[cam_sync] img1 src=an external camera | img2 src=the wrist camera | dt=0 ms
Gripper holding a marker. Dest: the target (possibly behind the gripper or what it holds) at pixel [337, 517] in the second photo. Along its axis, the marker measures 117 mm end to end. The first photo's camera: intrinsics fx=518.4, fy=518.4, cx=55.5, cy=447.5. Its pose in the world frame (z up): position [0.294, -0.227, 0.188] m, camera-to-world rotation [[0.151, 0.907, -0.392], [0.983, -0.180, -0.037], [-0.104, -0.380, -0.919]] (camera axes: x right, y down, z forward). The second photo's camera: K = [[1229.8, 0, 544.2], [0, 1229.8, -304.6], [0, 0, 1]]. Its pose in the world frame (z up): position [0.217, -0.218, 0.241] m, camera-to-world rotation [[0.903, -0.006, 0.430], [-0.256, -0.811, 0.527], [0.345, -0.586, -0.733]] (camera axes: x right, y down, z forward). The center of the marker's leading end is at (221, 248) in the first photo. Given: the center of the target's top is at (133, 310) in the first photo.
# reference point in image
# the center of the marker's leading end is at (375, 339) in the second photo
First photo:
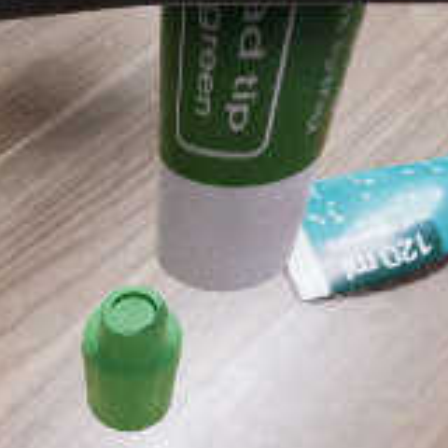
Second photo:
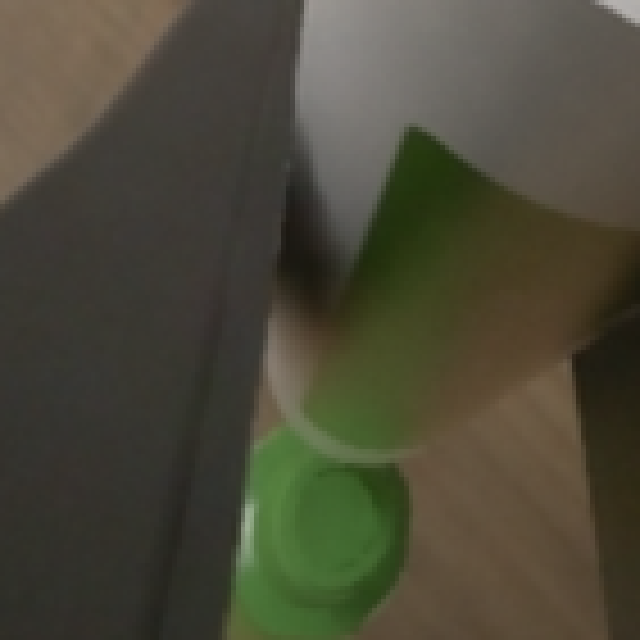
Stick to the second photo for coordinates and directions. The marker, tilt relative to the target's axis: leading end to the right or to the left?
right

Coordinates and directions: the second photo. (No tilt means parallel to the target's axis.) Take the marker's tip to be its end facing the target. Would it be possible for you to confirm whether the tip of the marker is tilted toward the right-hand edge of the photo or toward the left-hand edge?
It is tilted toward the right-hand edge.

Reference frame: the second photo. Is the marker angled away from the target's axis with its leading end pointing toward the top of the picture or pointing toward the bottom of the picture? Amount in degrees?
up, 3°

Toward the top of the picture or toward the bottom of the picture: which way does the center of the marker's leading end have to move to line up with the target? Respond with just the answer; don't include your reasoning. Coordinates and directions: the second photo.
down

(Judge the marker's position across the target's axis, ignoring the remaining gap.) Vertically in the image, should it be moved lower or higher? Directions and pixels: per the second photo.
Lower
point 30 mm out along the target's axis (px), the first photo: (143, 126)
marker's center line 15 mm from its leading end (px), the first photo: (240, 129)
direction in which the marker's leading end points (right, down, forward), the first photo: [0.14, 0.52, 0.85]
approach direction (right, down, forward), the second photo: [-0.34, 0.59, 0.73]
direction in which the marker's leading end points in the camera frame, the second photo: [-0.20, 0.57, 0.80]
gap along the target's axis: 12.5 mm
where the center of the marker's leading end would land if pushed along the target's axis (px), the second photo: (340, 368)
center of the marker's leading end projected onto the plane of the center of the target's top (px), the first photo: (205, 308)

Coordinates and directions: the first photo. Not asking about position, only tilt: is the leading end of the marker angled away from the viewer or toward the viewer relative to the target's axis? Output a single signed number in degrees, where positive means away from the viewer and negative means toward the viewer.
-8

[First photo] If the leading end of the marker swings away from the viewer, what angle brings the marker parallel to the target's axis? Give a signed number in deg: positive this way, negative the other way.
8
